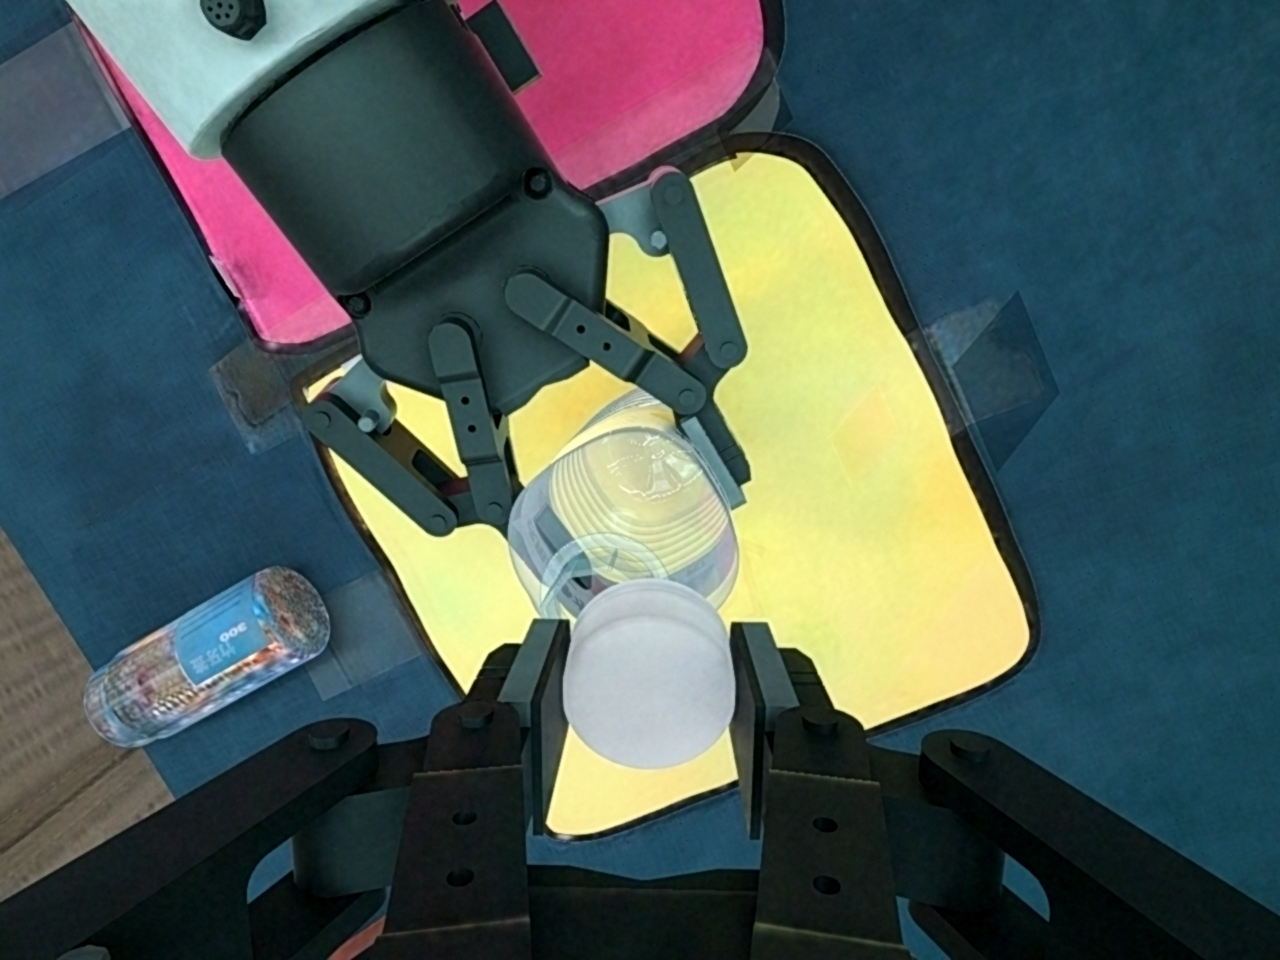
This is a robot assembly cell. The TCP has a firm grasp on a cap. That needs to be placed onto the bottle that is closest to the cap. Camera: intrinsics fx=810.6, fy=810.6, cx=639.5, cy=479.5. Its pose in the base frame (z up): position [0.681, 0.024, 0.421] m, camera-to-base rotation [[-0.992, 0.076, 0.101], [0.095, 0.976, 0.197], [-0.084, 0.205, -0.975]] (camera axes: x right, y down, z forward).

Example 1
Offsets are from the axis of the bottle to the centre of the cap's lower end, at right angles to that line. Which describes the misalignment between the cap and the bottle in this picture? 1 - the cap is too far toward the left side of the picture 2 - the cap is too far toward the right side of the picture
2
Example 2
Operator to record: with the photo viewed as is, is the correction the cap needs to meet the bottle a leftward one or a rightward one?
Leftward
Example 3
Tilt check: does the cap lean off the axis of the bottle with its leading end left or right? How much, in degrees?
left, 5 degrees
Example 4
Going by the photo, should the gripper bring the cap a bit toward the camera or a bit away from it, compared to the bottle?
A bit away from the camera, 4 mm.
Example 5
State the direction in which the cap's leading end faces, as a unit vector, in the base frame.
[0.05, -0.11, -0.99]
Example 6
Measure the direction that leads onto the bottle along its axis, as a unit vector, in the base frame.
[0.00, 0.00, -1.00]
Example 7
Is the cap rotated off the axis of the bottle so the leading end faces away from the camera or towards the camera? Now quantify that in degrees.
towards, 5 degrees
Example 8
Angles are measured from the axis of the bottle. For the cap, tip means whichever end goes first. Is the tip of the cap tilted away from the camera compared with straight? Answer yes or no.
no
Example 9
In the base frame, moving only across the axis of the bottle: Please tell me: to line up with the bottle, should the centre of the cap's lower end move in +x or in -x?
+x
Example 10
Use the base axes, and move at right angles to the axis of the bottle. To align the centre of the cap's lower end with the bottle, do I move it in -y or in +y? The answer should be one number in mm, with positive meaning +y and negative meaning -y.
0
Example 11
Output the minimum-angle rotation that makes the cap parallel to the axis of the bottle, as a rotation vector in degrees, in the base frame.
[6, 3, 0]
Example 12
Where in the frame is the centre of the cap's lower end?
(649, 651)
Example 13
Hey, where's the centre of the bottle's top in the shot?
(597, 622)
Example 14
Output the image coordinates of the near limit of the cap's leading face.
(670, 580)
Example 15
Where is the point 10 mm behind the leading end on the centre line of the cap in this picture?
(649, 678)
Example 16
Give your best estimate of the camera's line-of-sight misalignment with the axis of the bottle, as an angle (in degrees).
23 degrees
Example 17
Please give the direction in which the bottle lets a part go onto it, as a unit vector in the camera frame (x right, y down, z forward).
[0.08, -0.21, 0.98]
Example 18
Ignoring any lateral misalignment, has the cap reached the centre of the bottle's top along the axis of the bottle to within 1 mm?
no
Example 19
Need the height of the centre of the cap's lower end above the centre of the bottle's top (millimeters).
16 mm
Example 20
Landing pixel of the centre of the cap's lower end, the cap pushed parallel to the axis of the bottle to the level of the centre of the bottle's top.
(655, 620)
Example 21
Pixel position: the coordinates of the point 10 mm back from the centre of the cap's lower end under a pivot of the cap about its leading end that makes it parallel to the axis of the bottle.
(645, 673)
